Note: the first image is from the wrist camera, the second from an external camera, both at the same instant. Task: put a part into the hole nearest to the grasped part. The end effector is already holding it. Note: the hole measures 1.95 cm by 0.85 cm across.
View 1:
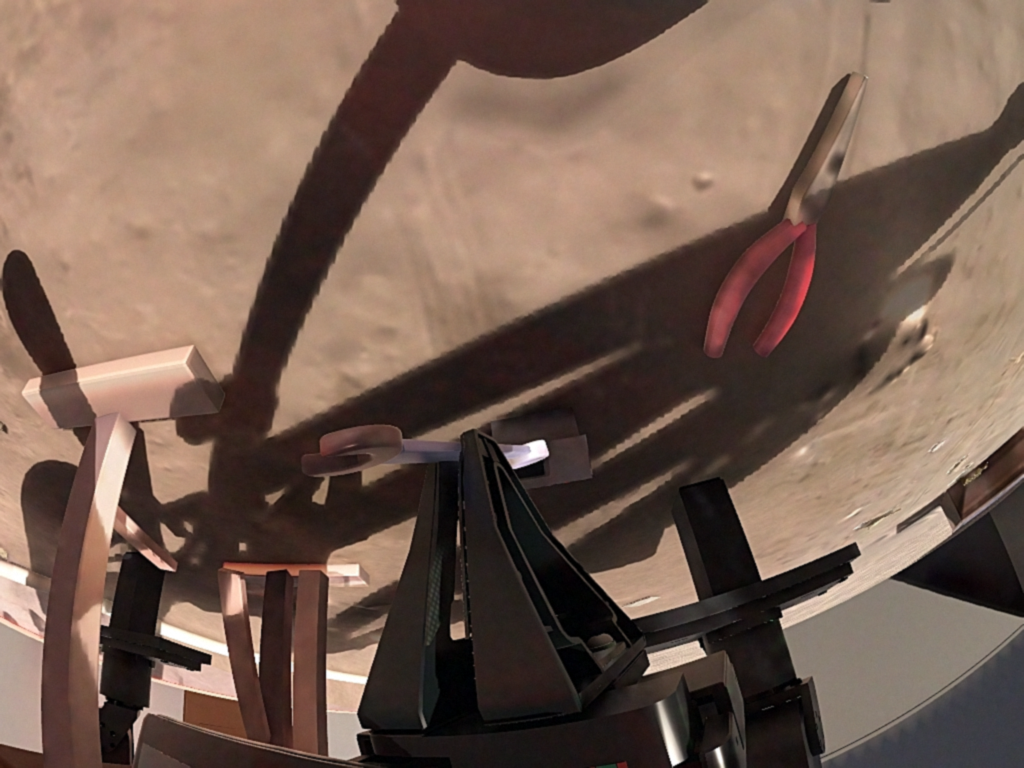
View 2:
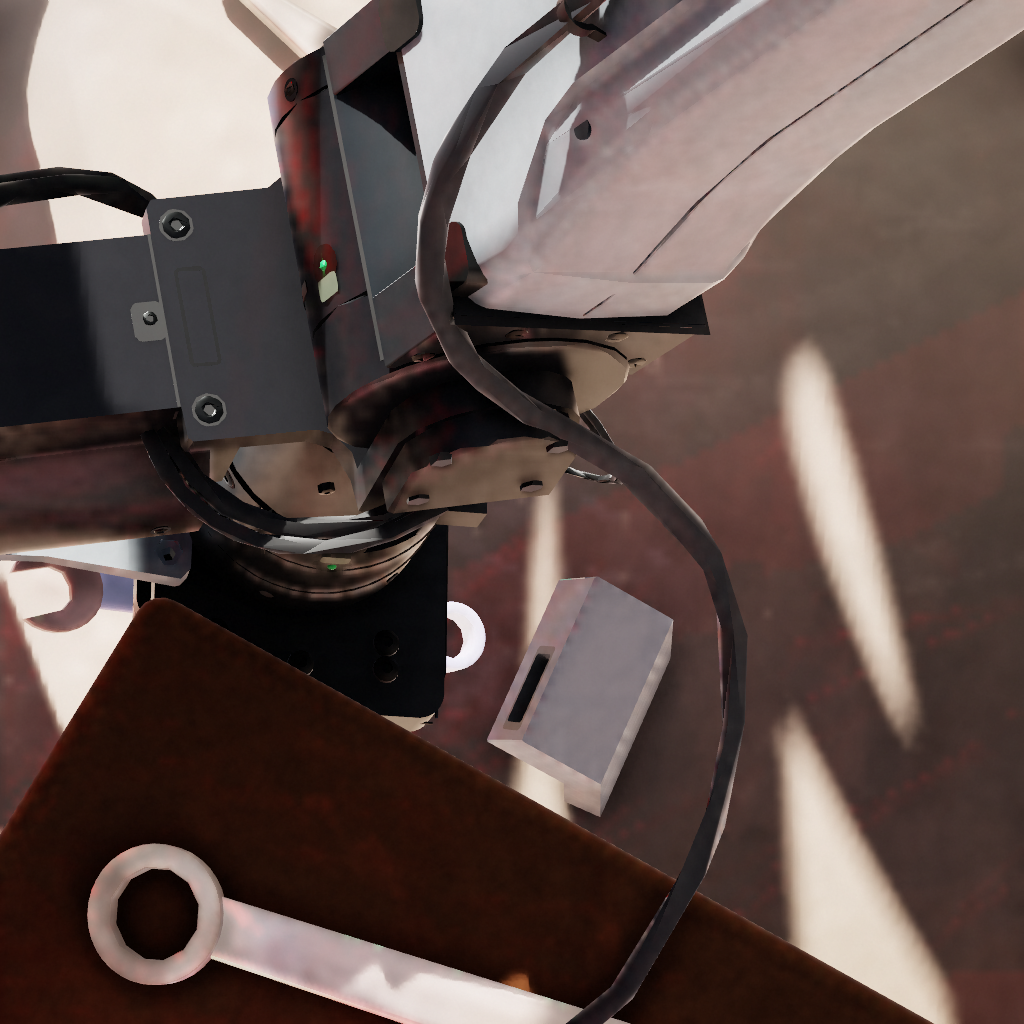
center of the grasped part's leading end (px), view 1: (534, 454)
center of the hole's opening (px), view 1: (524, 469)
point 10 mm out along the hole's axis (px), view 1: (524, 468)
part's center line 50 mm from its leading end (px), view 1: (484, 455)
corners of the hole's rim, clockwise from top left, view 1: (503, 463), (543, 456), (546, 474), (505, 481)
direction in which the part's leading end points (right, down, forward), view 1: [0.38, 0.14, 0.91]
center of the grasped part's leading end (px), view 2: (480, 641)
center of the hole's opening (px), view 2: (529, 687)
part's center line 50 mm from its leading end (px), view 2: (297, 616)
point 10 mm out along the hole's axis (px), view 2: (496, 669)
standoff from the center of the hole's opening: 15.1 mm
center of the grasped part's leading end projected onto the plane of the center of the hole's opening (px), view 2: (529, 668)
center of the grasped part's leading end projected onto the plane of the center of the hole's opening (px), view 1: (534, 456)
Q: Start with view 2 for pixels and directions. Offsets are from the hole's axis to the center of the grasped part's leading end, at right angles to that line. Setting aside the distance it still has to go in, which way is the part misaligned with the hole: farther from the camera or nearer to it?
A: Farther
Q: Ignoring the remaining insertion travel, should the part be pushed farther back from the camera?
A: No.
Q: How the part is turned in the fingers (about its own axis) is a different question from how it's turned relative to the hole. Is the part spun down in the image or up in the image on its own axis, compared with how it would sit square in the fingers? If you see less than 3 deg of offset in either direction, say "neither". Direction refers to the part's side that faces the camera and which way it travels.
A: neither
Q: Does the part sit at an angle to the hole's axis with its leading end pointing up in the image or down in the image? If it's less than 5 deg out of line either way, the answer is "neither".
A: up
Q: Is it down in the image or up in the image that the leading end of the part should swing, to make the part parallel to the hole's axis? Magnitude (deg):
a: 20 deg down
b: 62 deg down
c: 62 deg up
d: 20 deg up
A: a
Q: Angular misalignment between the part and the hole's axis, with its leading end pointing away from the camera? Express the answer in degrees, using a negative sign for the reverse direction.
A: 5
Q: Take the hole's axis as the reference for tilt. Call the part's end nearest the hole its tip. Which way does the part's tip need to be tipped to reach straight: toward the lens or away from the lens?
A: Toward the lens, by 5°.
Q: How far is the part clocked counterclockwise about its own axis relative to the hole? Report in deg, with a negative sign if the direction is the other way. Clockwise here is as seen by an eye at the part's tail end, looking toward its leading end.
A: 11
